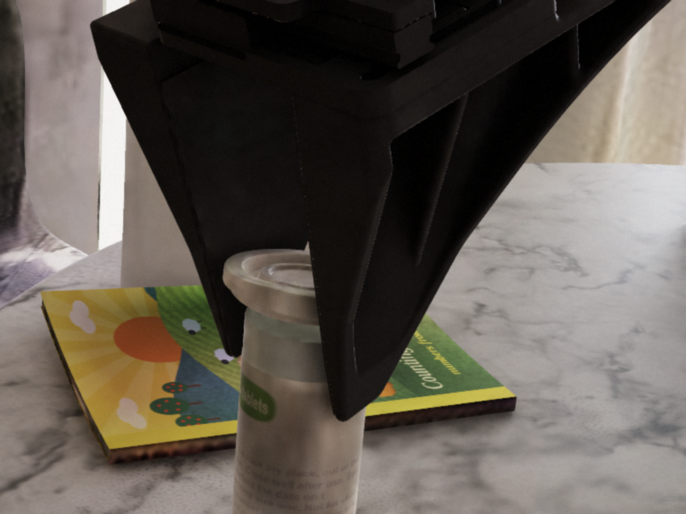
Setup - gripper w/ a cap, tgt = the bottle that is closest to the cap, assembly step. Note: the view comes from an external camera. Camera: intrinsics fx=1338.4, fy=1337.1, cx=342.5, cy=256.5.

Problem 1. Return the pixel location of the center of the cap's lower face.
[302, 299]

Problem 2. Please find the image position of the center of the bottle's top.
[309, 316]

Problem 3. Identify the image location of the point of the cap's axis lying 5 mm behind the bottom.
[305, 278]

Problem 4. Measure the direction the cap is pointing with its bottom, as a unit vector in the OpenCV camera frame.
[-0.14, 0.93, 0.33]

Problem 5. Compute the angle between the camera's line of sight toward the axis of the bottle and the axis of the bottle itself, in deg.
67

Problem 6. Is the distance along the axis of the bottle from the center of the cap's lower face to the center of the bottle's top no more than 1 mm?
no

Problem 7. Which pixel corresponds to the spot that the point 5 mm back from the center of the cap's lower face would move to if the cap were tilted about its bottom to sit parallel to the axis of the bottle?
[304, 278]

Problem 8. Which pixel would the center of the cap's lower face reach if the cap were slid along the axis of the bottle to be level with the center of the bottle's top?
[300, 317]

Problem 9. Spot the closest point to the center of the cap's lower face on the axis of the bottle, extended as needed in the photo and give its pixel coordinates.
[311, 298]

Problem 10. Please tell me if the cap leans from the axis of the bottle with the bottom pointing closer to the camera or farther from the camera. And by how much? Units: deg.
1 degree closer

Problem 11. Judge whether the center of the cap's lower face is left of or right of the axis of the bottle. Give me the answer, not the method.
left

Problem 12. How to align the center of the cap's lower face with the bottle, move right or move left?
right

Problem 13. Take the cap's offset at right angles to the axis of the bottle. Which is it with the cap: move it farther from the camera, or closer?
Move it farther from the camera, 1 mm.
